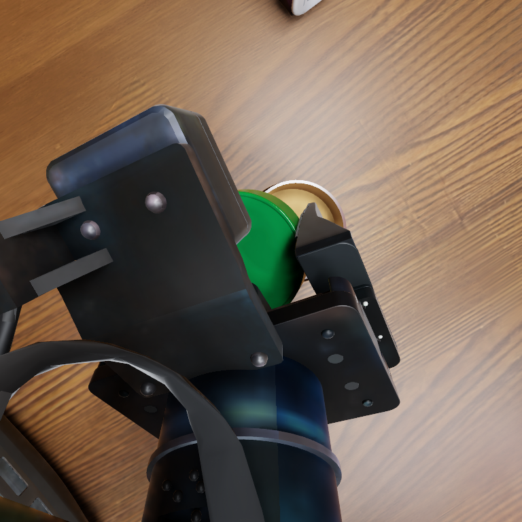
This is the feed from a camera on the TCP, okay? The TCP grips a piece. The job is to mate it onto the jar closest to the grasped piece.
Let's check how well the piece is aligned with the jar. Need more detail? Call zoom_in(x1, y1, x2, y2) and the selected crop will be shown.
zoom_in(110, 100, 400, 390)
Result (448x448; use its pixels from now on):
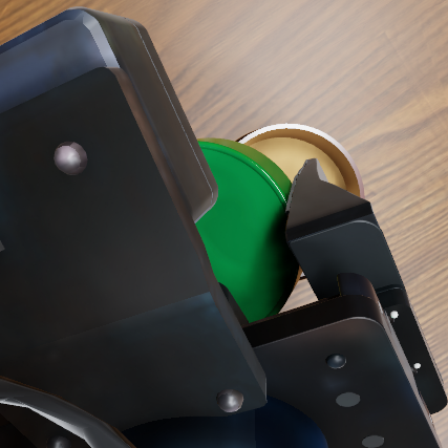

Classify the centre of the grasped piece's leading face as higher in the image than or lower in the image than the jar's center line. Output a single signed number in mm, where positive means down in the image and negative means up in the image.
13.9

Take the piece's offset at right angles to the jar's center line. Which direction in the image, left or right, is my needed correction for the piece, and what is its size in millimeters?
Right, 29.6 mm

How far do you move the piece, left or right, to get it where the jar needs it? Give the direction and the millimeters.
29.6 mm right

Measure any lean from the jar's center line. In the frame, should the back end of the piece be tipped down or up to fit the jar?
up

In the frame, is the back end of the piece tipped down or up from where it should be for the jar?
down

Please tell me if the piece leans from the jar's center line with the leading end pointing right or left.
Right

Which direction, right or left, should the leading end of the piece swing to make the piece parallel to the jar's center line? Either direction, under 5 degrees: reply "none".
Left

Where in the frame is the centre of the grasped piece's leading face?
(211, 236)

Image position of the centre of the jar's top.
(288, 200)

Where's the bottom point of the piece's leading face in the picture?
(216, 328)

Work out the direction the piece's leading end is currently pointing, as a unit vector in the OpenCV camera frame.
[0.22, -0.20, 0.95]

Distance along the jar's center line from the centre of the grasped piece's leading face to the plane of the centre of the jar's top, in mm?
Hard to tell from nearly end-on: roughly 8 to 31 mm. A look from the side would help.

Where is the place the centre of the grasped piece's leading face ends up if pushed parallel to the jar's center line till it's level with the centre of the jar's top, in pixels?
(211, 236)
